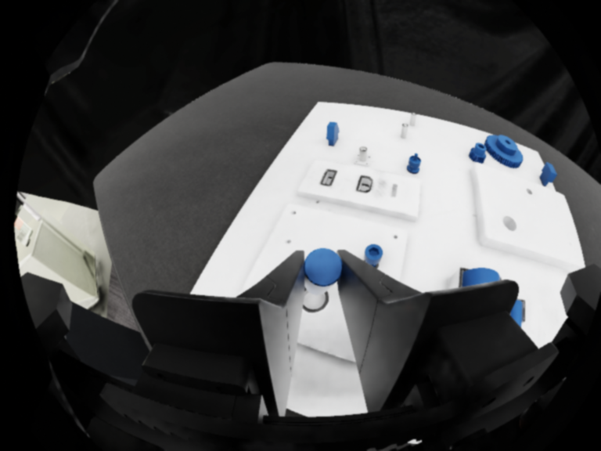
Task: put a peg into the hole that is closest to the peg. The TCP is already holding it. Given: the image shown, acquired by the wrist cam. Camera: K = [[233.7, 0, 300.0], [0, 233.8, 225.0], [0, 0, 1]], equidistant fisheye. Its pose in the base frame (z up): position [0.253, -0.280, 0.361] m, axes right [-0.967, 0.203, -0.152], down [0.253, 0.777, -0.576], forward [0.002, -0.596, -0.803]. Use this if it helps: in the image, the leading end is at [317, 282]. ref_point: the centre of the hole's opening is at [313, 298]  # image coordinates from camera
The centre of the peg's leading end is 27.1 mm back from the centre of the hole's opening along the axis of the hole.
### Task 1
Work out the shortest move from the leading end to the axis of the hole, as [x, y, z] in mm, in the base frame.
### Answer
[5.2, 0.2, 0.0]
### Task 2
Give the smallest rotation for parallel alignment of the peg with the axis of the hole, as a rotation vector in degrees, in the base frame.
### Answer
[16, 4, 0]
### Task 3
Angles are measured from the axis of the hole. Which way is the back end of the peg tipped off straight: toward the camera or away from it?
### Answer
The back end is tipped toward the camera.
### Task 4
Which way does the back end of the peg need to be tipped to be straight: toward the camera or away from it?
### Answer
The back end needs to be tipped away from the camera.
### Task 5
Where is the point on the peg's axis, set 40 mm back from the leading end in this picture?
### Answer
[321, 270]
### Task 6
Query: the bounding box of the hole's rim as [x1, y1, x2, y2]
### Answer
[301, 287, 325, 309]
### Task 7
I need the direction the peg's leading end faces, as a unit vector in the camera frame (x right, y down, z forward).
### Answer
[0.02, 0.36, 0.93]
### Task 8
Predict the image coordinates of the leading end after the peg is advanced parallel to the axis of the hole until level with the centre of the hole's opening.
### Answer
[320, 295]
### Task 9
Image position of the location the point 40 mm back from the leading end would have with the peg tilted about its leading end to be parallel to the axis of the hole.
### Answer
[309, 249]
